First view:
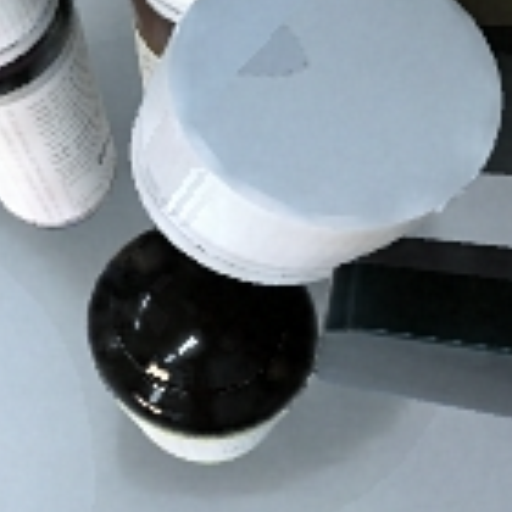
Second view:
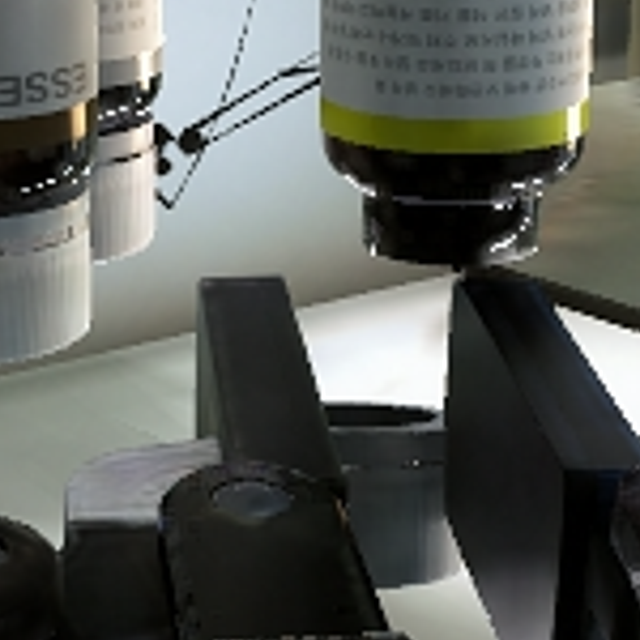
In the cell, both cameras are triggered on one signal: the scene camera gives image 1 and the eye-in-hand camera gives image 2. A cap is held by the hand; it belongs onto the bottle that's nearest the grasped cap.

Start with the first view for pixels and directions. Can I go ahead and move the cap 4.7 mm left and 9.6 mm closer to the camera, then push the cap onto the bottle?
No. Swing the cap's tail end 13 degrees left, pivoting on its leading end. Then make that move, and push it straight on.

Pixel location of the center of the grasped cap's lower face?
(265, 157)

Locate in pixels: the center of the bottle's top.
(196, 305)

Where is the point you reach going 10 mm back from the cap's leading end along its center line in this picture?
(310, 104)

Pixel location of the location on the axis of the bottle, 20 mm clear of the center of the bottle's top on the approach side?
(192, 247)

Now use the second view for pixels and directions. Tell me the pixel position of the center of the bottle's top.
(450, 241)

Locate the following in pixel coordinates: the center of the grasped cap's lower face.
(347, 414)

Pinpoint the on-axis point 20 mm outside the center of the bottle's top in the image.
(446, 446)

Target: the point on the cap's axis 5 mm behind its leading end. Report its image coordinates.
(347, 469)

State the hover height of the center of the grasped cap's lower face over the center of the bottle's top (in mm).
14.9 mm

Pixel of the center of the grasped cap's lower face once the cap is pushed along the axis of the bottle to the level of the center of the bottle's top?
(348, 257)

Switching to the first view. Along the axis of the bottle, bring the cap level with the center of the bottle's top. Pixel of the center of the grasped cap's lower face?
(255, 214)
